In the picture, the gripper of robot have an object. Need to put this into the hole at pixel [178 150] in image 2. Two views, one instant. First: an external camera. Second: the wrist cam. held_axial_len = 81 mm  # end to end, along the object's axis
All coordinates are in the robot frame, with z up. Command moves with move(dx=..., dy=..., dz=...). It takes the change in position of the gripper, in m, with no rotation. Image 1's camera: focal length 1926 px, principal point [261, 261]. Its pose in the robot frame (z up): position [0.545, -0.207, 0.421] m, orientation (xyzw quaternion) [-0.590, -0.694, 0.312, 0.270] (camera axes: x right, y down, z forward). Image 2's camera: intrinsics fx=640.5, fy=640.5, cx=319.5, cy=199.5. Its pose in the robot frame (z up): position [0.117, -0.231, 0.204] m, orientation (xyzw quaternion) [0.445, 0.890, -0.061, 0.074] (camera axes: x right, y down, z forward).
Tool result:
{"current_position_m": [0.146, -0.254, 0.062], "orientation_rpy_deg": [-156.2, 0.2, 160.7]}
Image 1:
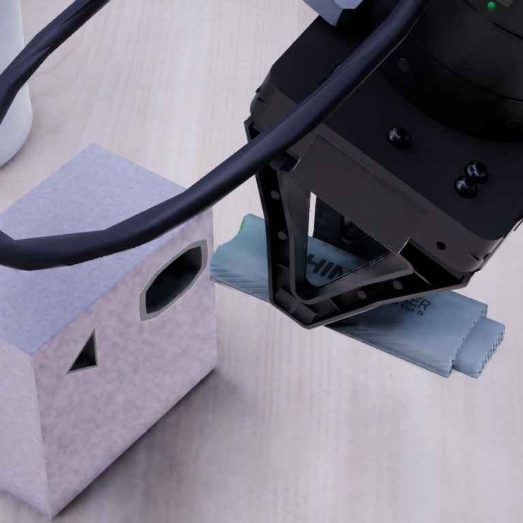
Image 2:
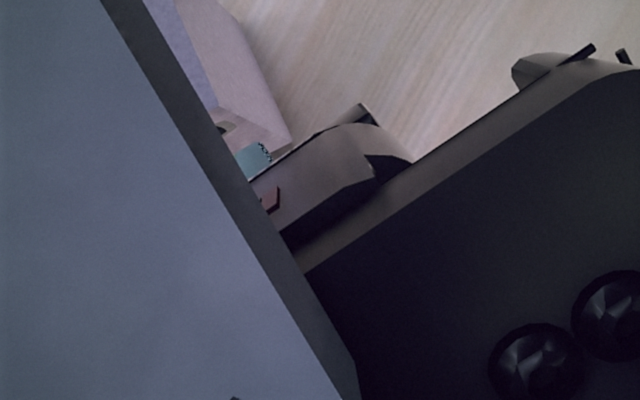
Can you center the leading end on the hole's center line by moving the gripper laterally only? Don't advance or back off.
move(dx=0.009, dy=-0.005, dz=-0.012)
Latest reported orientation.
[-156.2, 0.2, 160.7]
